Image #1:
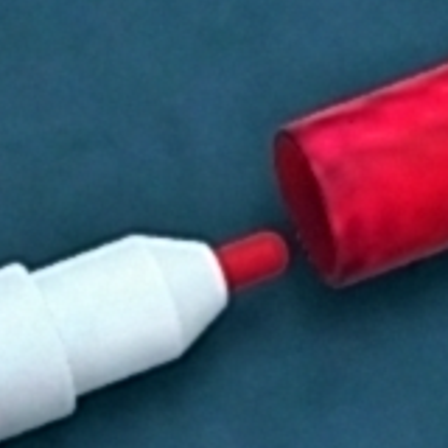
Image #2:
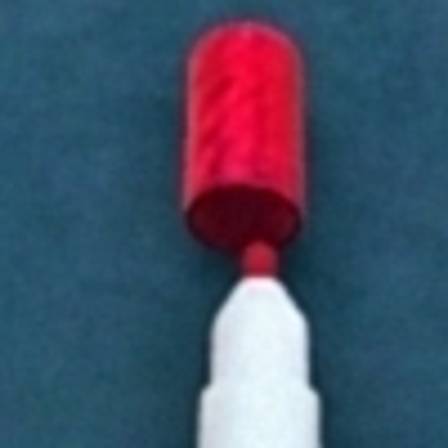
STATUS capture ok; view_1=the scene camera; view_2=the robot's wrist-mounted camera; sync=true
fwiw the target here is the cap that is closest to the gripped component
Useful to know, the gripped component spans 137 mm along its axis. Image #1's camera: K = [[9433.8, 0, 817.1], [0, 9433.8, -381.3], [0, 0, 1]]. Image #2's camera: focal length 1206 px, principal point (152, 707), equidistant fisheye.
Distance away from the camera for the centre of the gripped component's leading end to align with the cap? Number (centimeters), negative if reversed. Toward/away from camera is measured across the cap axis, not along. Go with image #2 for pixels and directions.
-0.15

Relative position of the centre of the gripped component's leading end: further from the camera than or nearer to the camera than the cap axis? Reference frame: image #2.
Further

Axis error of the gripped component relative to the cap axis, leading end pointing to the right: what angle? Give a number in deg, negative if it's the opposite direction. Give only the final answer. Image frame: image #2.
0
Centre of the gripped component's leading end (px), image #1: (284, 247)
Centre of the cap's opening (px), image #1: (306, 209)
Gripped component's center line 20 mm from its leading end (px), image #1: (84, 322)
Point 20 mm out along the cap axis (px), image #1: (106, 283)
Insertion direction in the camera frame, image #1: [0.90, -0.32, 0.30]
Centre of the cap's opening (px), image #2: (243, 221)
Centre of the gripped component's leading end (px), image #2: (259, 247)
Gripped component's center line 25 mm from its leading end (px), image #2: (259, 409)
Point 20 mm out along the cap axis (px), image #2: (241, 347)
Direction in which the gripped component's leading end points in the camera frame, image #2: [0.04, -0.96, 0.27]
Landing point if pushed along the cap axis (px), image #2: (259, 229)
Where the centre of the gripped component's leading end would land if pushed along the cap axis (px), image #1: (316, 236)

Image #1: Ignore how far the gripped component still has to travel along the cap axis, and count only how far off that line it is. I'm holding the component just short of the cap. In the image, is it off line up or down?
down
